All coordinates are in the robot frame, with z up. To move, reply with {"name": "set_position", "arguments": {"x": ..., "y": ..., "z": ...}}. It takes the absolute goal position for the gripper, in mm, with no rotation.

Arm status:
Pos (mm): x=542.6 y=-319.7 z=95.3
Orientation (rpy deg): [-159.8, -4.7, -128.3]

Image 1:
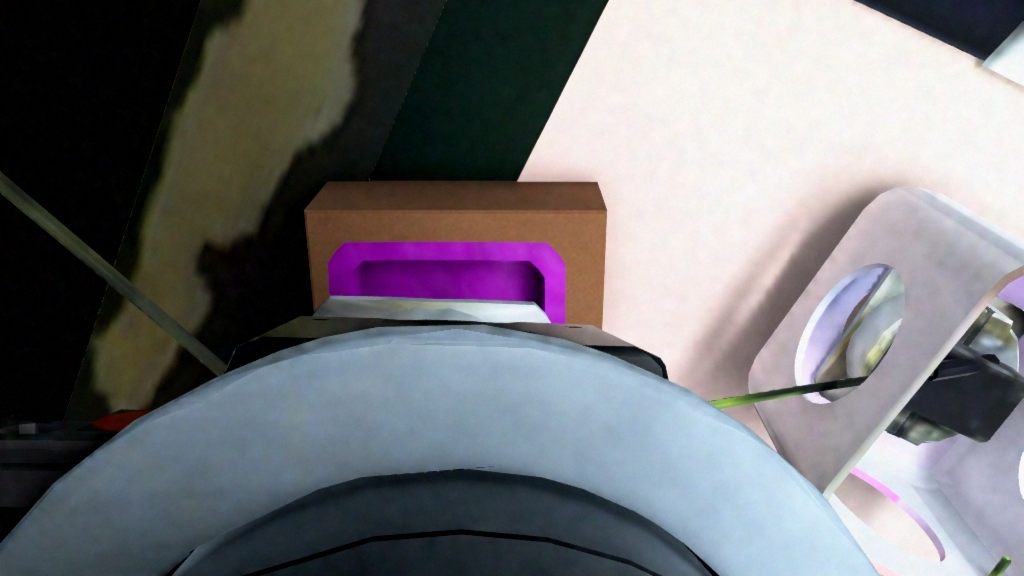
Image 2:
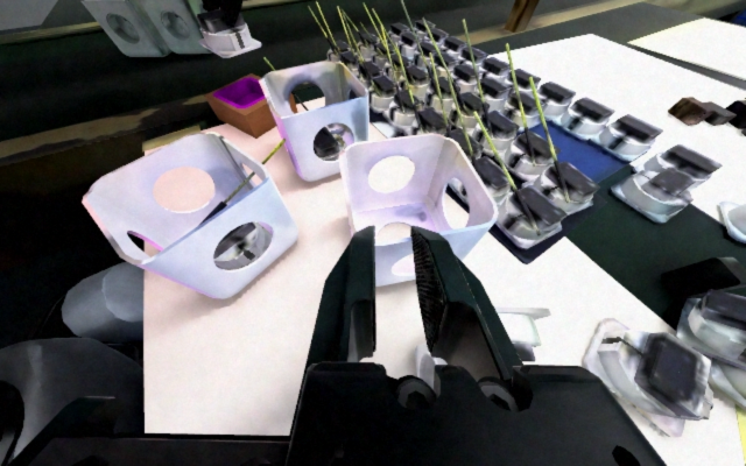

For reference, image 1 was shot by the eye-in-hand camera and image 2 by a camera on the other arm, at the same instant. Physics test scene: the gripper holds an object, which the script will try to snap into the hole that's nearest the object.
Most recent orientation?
[-159.8, -4.7, -128.3]
